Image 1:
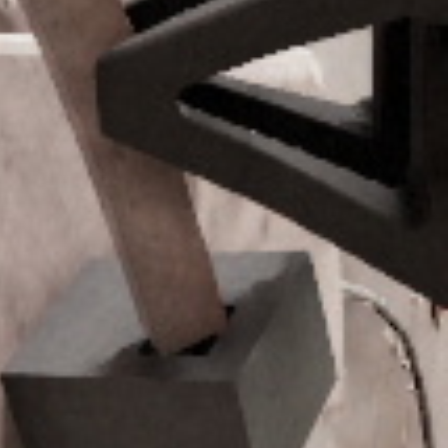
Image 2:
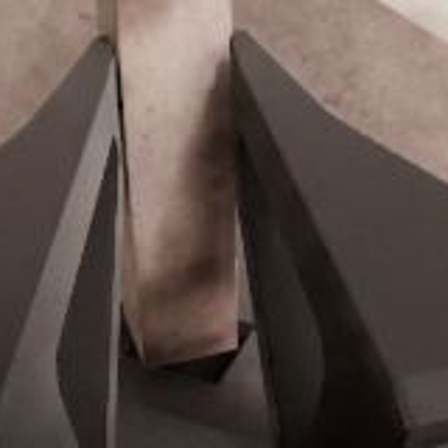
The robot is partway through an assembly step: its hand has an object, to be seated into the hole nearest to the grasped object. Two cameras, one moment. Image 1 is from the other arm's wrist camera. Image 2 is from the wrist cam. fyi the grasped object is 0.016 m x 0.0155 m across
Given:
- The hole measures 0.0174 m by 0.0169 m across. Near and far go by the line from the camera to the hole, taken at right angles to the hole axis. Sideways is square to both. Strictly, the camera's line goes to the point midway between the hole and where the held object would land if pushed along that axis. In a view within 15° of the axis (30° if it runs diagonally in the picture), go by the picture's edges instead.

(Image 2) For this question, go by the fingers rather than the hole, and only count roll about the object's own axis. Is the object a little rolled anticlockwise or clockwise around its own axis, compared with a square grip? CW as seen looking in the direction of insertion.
anticlockwise

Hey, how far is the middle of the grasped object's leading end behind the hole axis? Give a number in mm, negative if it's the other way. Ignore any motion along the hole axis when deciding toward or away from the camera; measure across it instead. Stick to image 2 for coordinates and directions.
0

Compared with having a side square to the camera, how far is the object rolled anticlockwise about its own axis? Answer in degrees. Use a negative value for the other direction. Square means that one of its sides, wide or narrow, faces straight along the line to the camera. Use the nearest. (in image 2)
14.4

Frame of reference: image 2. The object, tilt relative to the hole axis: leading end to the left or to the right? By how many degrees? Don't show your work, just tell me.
right, 1.3°
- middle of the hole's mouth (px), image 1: (187, 328)
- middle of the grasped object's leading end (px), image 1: (184, 326)
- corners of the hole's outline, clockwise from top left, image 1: (168, 304), (238, 303), (207, 355), (135, 354)
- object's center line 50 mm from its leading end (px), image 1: (105, 92)
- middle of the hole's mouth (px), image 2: (191, 340)
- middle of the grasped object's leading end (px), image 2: (179, 332)
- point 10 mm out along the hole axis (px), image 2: (190, 301)
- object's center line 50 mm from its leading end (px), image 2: (165, 87)
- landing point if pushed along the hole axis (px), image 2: (179, 340)
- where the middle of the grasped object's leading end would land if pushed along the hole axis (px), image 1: (186, 334)
